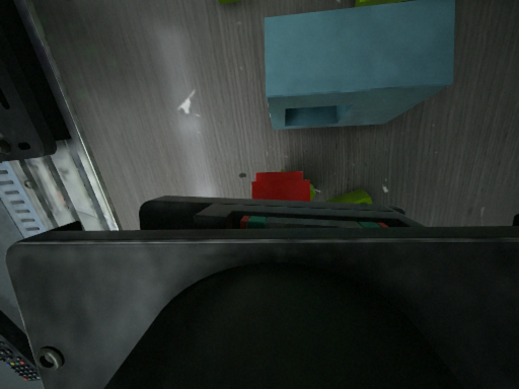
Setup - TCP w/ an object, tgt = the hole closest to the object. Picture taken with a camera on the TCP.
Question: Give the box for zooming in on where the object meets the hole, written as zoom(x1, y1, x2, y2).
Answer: zoom(140, 10, 380, 250)
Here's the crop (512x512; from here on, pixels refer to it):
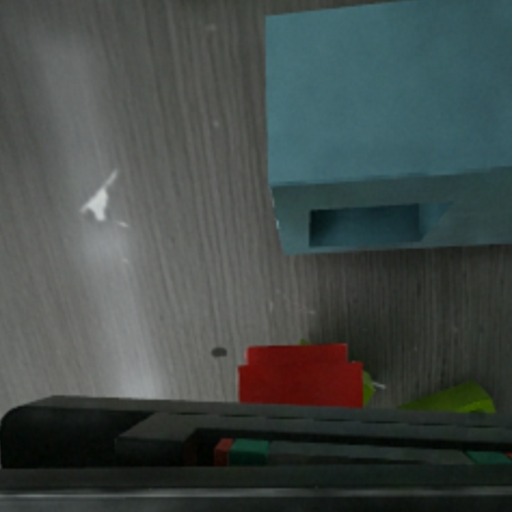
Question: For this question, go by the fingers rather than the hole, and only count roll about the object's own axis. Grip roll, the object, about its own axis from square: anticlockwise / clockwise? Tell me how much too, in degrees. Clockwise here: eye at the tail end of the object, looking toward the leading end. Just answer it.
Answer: Clockwise, 8°
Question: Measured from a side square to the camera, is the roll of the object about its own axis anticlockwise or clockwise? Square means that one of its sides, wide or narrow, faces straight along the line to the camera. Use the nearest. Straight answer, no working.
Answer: Clockwise
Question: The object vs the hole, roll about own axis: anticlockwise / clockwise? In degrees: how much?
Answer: Clockwise, 9°
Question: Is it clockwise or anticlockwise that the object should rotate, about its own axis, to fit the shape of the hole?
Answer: Anticlockwise
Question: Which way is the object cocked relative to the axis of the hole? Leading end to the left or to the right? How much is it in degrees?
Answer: Left, 1°
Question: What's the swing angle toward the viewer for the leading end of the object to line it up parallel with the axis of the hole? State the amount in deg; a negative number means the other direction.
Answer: 0
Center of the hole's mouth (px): [371, 228]
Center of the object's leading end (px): [292, 347]
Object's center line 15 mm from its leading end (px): [293, 399]
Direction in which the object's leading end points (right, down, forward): [-0.03, -1.00, -0.05]
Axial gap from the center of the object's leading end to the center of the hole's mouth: 32.7 mm
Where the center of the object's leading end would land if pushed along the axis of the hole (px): [290, 231]
